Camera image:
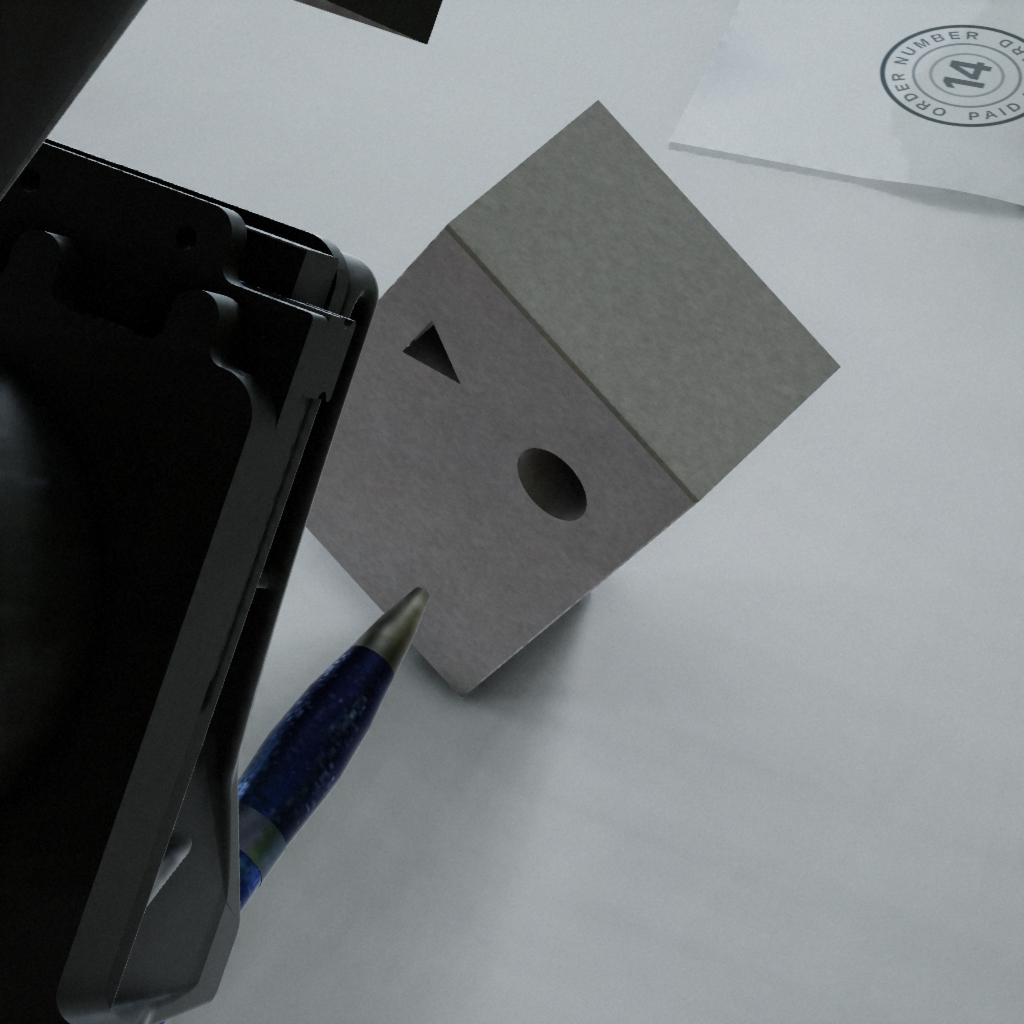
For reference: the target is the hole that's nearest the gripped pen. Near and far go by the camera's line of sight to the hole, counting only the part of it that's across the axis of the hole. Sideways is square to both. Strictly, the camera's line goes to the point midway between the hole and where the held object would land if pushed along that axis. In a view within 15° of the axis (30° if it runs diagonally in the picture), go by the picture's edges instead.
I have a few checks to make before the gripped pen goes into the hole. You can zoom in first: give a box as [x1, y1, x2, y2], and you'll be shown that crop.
[190, 260, 680, 750]
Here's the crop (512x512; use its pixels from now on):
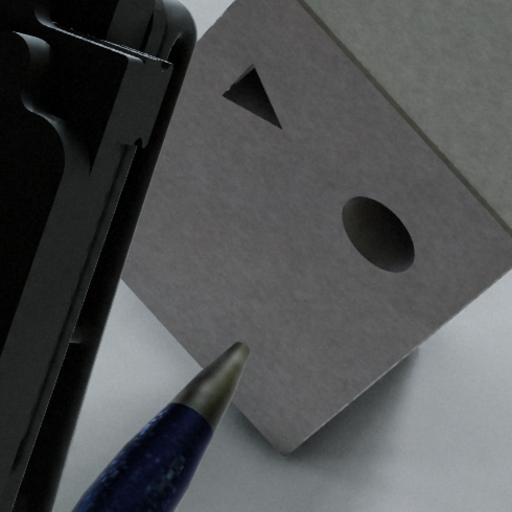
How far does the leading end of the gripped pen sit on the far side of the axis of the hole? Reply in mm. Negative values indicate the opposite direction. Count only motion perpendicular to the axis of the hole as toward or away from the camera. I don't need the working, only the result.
-8
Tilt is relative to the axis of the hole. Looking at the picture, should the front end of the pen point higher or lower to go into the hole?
lower
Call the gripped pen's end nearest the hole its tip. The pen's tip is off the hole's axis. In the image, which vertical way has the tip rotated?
Up
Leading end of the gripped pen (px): (242, 348)
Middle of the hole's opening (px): (378, 234)
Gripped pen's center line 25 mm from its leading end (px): (146, 481)
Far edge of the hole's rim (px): (358, 252)
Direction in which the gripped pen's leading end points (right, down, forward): [0.49, -0.69, 0.54]
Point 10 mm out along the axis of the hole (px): (334, 274)
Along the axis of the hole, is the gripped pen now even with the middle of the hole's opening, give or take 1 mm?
No
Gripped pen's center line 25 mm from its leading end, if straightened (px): (122, 456)
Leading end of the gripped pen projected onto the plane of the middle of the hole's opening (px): (396, 208)
